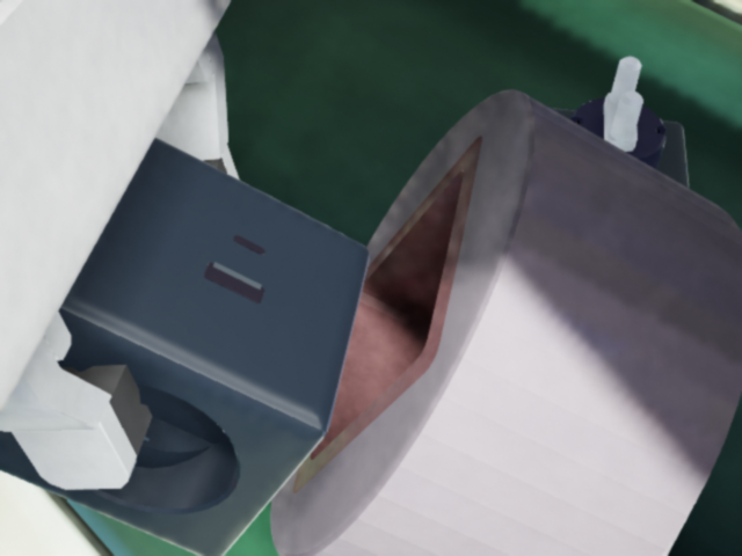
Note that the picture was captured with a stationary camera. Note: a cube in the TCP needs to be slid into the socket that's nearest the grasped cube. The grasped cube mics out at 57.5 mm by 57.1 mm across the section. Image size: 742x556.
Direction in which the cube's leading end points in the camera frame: [0.87, 0.45, 0.21]
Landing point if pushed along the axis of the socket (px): (346, 427)
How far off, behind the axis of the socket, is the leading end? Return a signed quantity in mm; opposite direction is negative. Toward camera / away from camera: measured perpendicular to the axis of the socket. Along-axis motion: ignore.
-12
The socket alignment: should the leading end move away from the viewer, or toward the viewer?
Away
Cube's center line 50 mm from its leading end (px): (94, 308)
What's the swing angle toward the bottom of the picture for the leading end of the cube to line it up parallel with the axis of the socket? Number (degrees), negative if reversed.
0
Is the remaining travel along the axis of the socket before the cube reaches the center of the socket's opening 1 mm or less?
No
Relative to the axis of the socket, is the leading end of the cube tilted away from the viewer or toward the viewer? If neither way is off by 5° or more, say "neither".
neither
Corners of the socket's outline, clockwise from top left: (466, 163), (425, 351), (307, 464), (358, 289)
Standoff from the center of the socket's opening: 12 mm
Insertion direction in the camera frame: [0.87, 0.44, 0.22]
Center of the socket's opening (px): (386, 315)
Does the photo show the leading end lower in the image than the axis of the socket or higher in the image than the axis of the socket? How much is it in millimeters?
Lower, 28 mm
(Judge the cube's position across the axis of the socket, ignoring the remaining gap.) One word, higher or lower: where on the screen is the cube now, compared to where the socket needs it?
lower
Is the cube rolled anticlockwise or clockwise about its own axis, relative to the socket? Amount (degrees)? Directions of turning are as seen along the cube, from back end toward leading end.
Anticlockwise, 8°
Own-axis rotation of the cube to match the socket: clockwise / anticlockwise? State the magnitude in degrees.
Clockwise, 8°
